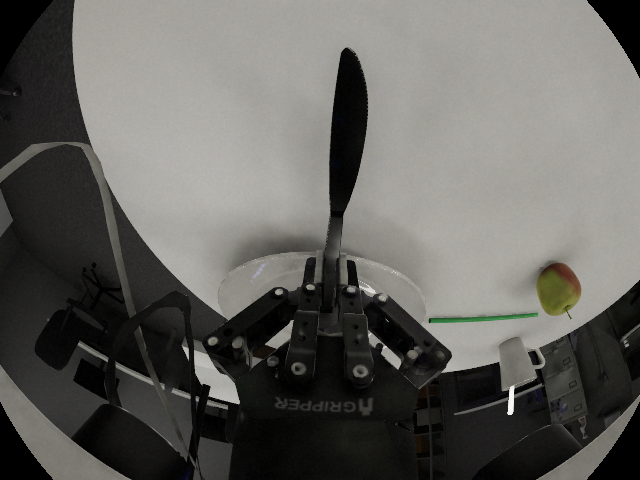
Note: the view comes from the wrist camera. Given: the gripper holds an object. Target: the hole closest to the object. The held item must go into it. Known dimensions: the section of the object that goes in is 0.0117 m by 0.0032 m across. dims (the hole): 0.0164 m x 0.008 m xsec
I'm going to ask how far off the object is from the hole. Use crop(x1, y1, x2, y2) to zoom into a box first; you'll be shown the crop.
crop(280, 230, 380, 330)
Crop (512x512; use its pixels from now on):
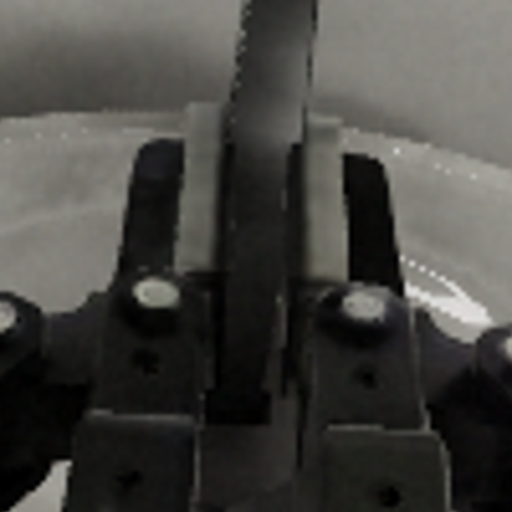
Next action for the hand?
It's lined up and straight, so slide it straight in.
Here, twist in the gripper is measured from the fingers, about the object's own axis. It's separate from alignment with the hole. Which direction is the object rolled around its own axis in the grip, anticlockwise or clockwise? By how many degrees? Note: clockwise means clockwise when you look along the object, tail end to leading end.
Anticlockwise, 2°
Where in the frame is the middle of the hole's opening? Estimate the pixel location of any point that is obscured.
[227, 406]
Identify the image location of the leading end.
[227, 403]
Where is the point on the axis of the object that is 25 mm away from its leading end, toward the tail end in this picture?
[237, 330]
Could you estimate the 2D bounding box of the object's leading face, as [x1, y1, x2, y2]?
[196, 395, 258, 411]
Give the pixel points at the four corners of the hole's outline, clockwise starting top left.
[183, 385], [271, 390], [271, 427], [182, 422]
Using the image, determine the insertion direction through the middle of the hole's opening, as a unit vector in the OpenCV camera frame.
[-0.07, 0.71, 0.70]
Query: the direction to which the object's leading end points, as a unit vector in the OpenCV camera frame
[-0.05, 0.71, 0.70]
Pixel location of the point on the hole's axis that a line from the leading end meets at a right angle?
[228, 400]
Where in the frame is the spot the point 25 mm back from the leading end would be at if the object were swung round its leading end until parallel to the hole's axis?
[239, 331]
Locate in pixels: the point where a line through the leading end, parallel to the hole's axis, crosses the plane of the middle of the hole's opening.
[226, 409]
